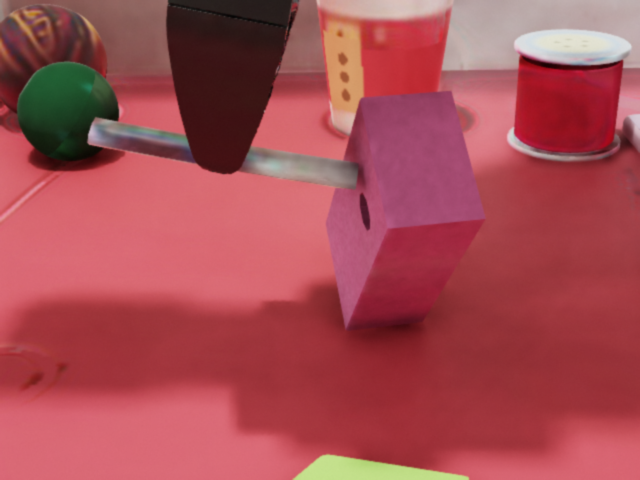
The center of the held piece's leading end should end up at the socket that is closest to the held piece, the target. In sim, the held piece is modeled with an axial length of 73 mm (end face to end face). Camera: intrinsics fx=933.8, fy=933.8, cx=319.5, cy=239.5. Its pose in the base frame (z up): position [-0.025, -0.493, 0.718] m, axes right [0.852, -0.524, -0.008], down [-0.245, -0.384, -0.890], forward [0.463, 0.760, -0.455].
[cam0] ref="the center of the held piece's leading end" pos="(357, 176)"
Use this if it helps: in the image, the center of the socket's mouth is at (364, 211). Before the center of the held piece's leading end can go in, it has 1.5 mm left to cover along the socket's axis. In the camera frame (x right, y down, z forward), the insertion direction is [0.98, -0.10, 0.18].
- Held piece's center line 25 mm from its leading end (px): (266, 160)
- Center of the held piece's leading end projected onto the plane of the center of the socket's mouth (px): (362, 176)
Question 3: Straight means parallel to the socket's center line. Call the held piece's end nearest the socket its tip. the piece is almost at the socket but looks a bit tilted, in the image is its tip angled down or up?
its tip is angled down.
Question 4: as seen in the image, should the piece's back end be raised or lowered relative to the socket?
it should be lowered.
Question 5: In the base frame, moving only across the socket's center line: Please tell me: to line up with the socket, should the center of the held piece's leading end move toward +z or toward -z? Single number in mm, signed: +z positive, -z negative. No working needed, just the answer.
-9.3
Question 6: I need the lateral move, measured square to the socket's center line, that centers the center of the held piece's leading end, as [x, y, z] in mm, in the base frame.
[-1.0, -2.8, -9.3]
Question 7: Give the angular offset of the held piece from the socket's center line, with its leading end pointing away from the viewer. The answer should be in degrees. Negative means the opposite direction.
-9
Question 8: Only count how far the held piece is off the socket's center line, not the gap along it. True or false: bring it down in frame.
True
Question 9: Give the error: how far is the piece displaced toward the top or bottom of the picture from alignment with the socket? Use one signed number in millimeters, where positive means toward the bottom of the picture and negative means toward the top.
-9.7 mm
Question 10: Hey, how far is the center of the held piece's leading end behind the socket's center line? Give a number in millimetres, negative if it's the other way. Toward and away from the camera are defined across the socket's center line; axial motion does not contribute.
-1.2
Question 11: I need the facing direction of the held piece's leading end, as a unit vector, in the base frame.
[0.81, -0.56, -0.17]
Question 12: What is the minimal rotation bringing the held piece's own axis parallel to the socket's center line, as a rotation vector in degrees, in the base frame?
[-3, -9, 15]
